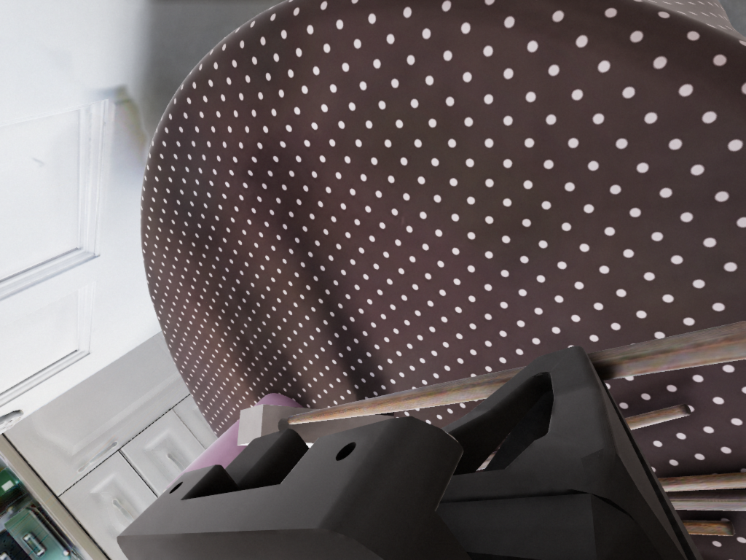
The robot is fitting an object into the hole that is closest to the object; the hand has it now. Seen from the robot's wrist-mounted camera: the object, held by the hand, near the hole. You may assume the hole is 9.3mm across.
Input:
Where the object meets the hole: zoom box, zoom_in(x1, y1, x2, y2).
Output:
zoom_in(240, 370, 340, 470)
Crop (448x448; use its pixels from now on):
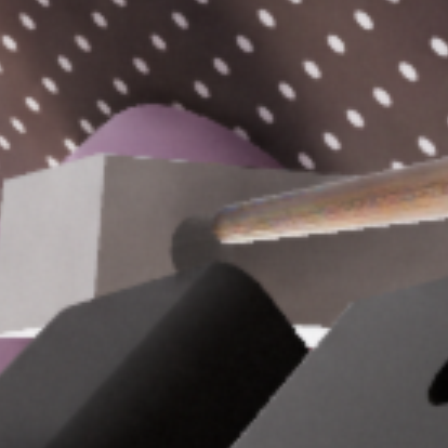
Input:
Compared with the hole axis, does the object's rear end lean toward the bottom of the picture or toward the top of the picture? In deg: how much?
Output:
Down, 1°
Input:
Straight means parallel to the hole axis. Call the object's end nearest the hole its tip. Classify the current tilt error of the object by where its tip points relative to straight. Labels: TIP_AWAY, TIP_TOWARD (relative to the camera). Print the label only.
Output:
TIP_AWAY
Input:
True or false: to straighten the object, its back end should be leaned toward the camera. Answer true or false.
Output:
false
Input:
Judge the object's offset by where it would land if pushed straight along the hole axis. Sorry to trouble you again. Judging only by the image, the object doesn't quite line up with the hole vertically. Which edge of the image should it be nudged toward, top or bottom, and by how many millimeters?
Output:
Bottom, 2.4 mm
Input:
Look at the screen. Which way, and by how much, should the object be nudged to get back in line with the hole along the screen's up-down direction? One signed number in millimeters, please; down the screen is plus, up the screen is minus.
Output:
+2.4 mm
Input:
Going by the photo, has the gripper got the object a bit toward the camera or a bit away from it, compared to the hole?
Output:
A bit away from the camera, 1.9 mm.
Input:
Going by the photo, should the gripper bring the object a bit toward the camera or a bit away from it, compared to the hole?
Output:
A bit toward the camera, 1.9 mm.
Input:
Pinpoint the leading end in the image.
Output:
[226, 224]
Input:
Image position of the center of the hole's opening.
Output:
[202, 249]
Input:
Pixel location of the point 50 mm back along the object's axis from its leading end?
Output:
[421, 189]
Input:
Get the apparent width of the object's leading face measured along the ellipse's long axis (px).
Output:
38 px
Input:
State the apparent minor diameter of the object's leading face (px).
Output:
33 px
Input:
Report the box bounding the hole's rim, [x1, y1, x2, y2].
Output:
[170, 212, 233, 286]
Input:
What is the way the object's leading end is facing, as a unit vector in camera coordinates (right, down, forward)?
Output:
[-0.58, 0.31, 0.76]
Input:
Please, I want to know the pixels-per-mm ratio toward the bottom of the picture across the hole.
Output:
7.9
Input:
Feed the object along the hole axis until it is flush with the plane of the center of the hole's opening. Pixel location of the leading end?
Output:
[212, 227]
